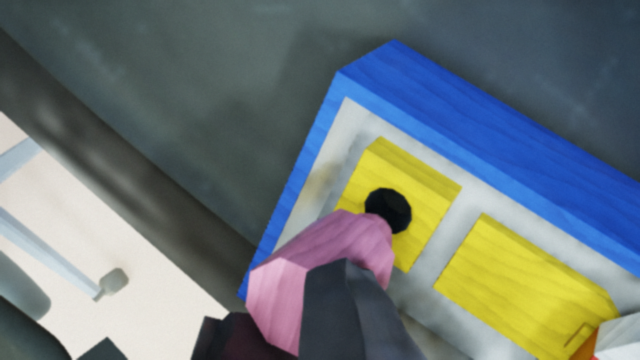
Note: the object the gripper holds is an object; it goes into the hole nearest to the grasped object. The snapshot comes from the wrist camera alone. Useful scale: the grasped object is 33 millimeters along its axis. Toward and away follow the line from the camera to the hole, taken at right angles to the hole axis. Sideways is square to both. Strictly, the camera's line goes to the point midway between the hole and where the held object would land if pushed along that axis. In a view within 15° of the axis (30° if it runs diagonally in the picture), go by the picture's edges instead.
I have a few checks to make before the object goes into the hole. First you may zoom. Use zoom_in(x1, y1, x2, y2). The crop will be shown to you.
zoom_in(330, 150, 490, 310)
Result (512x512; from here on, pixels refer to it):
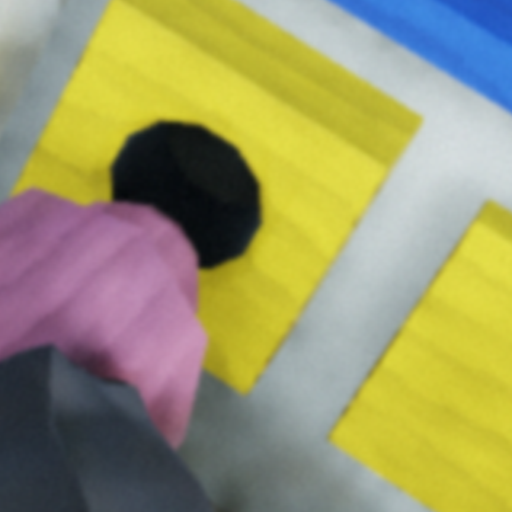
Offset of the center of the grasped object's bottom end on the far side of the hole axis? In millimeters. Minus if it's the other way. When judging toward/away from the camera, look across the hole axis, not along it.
-5.2
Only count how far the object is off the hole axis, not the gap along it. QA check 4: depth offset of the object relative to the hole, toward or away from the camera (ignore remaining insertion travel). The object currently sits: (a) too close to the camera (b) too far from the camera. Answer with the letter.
a
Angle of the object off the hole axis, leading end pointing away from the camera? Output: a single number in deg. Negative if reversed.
1
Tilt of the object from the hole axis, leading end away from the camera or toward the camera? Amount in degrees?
Away, 1°
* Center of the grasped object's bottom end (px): (141, 260)
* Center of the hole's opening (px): (179, 201)
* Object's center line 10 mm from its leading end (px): (72, 325)
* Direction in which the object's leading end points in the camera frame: [0.47, -0.32, 0.82]
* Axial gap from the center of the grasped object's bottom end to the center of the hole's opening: 16.1 mm
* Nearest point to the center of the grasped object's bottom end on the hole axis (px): (88, 303)
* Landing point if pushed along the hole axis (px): (230, 159)
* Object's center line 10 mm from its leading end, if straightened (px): (76, 333)
